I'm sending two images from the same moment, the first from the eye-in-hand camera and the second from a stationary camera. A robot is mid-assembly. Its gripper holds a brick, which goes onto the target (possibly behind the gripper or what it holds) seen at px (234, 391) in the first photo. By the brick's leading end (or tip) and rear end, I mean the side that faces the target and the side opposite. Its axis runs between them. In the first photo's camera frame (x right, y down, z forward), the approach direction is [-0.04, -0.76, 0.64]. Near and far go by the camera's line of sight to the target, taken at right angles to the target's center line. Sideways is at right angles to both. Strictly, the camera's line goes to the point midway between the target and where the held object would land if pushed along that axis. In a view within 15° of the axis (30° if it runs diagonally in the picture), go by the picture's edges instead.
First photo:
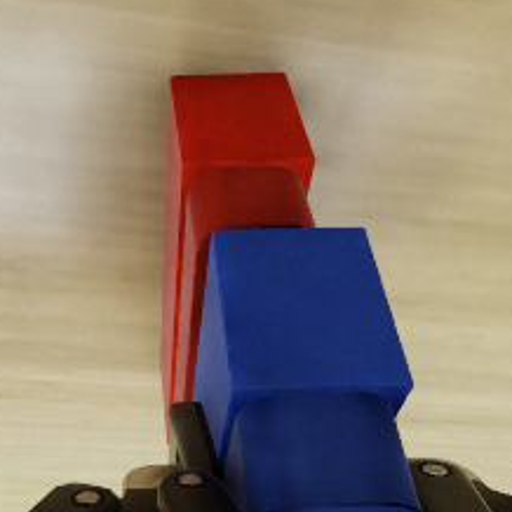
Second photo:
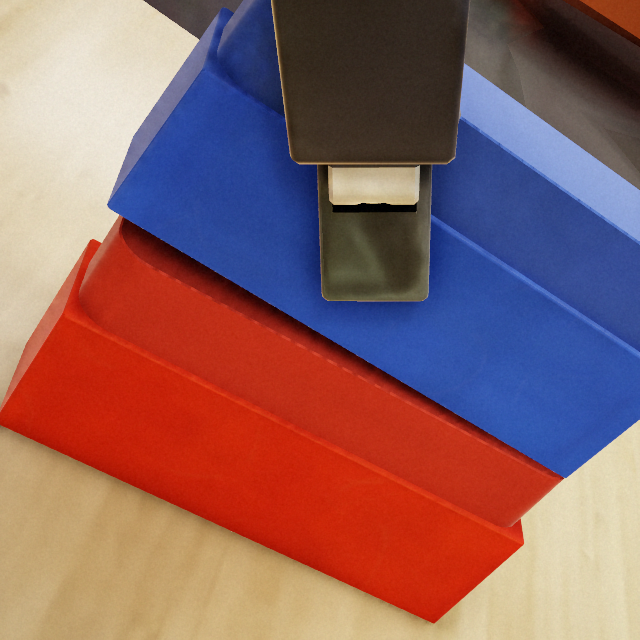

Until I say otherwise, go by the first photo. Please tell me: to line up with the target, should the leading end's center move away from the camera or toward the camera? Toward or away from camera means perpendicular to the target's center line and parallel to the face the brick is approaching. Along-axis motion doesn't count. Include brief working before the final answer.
The first photo: leading end at (249, 394), target at (234, 391)
The second photo: leading end at (356, 312), target at (361, 339)
Let g be the gap along the axis, d the offset away from the first photo's camera, and s the offset to the right in the first photo
s ≈ 4.0 mm
In the first photo it looks 1.4 mm out along the axis: 0.83 g + 0.56 d - 0.01 s = 1.4
In the second photo it looks -4.7 mm across the axis (right is positive): 0.82 d - 0.57 s = -4.7
Solving: g = 3.7 mm, d = -3.0 mm
Final answer: away
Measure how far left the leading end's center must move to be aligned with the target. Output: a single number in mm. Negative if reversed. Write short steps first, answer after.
Leading end at (249, 394), target at (234, 391)
Gap along the axis ≈ 3.7 mm
Pushed straight on, it lands at (247, 383)
Its miss has a component of 14.5 px right
Scale that way ≈ 3.63 px/mm
Offset = 14.5 / 3.63 = 4.0 mm
Final answer: +4.0
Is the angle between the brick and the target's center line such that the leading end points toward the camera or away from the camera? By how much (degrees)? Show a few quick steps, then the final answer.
If it were straight, the brick would be seen about 56° from end-on
It's seen about 59° from end-on
Its rear end leans 59 - 56 = 3° away from the camera, so its leading end points toward the camera
Final answer: toward, 3°
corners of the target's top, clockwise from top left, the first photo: (196, 227), (331, 222), (257, 491), (174, 495)
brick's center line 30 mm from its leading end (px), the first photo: (264, 498)
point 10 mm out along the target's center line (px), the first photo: (239, 422)
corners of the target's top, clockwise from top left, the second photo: (135, 178), (558, 412), (574, 491), (111, 246)
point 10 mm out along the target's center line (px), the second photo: (385, 310)
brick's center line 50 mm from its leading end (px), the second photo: (499, 161)
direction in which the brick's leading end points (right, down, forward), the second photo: [-0.58, 0.63, 0.52]
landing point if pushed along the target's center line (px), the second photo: (348, 323)
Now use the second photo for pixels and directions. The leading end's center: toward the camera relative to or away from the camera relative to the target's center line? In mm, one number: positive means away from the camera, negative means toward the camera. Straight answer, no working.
+1.6
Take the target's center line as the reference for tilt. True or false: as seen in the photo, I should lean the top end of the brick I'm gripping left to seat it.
True
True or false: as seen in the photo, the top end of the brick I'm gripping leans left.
False
